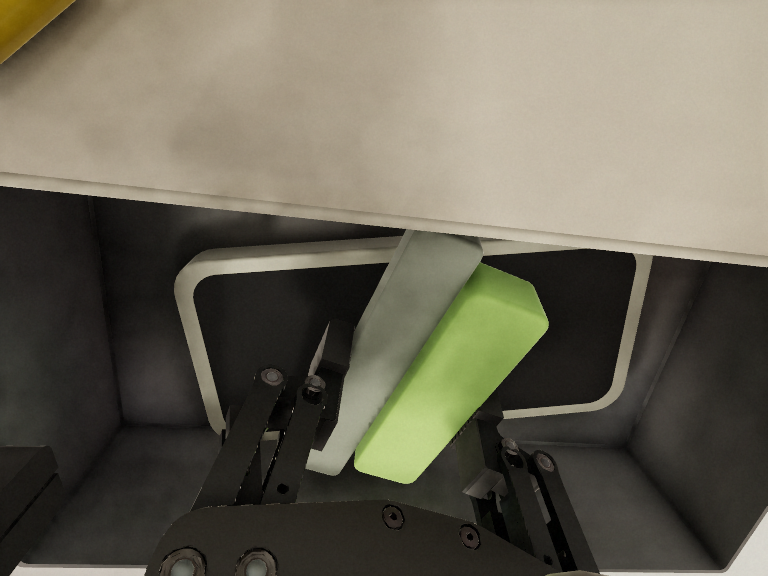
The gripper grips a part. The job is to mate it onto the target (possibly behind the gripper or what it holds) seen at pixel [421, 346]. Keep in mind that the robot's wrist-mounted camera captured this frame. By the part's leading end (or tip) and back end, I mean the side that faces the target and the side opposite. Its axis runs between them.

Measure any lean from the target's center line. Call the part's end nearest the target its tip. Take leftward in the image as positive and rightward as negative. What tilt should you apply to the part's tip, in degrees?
9°
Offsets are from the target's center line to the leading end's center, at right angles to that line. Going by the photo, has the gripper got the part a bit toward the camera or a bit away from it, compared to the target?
A bit toward the camera, 7.3 mm.
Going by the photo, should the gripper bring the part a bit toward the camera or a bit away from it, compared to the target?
A bit away from the camera, 7.3 mm.
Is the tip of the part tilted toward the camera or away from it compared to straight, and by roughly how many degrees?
Toward the camera, 10°
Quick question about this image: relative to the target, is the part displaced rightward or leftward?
It's displaced leftward.
